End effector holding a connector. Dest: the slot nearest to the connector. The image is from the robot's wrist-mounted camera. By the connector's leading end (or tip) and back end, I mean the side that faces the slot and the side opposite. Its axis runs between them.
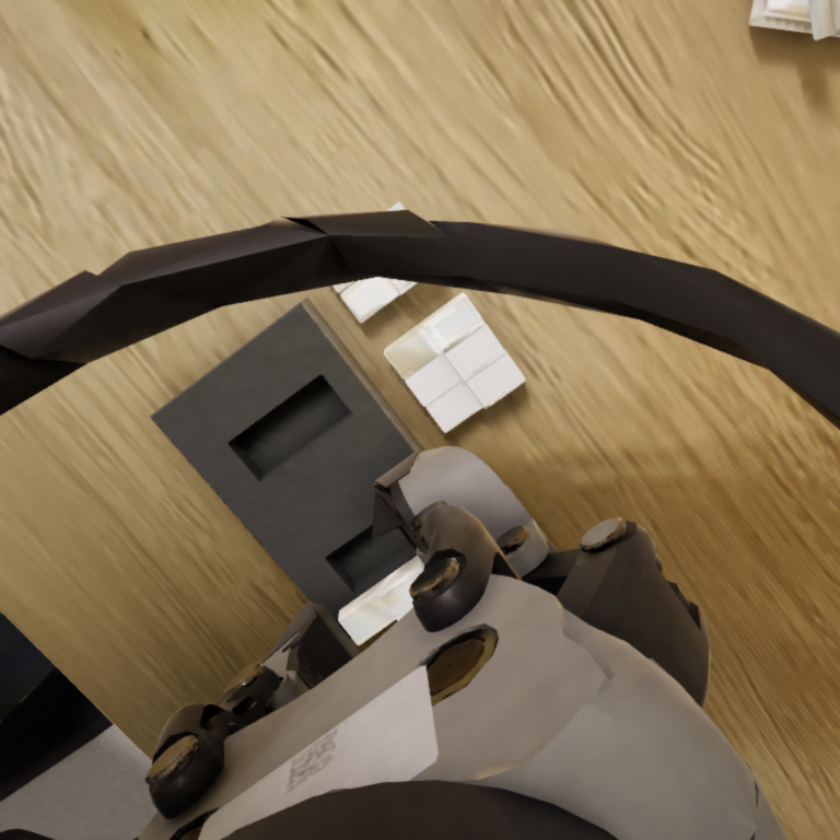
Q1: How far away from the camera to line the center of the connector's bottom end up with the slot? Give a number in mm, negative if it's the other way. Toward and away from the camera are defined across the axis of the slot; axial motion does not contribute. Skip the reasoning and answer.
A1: -11.5
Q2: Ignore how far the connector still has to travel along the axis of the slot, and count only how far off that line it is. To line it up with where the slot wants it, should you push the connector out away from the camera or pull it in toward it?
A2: Pull in
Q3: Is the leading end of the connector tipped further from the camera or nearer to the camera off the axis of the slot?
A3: further
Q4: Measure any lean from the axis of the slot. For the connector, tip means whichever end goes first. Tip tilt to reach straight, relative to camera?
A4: 7° toward the camera.
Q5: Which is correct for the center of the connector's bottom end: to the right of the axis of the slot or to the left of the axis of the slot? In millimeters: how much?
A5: 1.5 mm right
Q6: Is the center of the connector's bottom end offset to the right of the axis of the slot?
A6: yes
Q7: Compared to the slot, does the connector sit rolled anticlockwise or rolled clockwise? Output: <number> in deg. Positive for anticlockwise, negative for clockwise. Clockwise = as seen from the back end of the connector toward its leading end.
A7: -1
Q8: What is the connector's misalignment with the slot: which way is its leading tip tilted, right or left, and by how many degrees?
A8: Left, 2 degrees
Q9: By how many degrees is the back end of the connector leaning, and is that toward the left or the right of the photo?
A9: 2°, toward the right.
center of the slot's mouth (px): (384,545)
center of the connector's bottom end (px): (388,595)
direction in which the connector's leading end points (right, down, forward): [-0.07, -0.14, 0.99]
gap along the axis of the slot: 5.6 mm
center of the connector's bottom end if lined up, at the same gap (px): (384,554)
